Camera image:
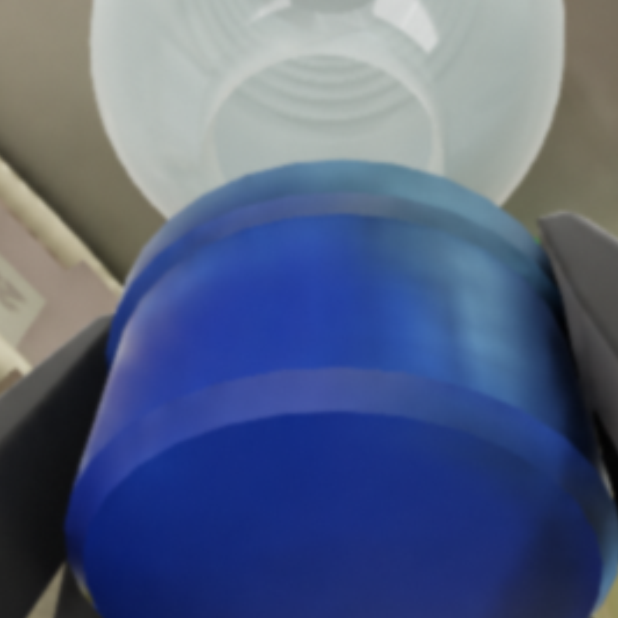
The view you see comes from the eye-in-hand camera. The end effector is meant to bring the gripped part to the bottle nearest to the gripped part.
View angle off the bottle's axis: 20 degrees
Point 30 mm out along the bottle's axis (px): [317, 316]
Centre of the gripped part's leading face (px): [342, 351]
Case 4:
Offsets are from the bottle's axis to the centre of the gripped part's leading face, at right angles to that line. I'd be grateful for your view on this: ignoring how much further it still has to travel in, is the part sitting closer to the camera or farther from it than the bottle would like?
farther
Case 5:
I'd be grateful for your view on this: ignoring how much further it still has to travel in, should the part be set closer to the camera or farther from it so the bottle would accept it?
closer
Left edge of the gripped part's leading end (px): [119, 346]
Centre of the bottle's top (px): [322, 175]
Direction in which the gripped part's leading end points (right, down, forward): [0.03, -0.54, 0.84]
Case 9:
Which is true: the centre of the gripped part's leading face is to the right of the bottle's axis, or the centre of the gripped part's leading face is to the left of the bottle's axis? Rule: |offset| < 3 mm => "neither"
neither
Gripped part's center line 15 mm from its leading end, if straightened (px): [345, 479]
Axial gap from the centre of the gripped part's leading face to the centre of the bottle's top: 26.5 mm
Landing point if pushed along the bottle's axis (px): [339, 219]
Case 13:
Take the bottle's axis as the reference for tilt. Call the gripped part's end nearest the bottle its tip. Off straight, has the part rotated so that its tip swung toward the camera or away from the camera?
Toward the camera
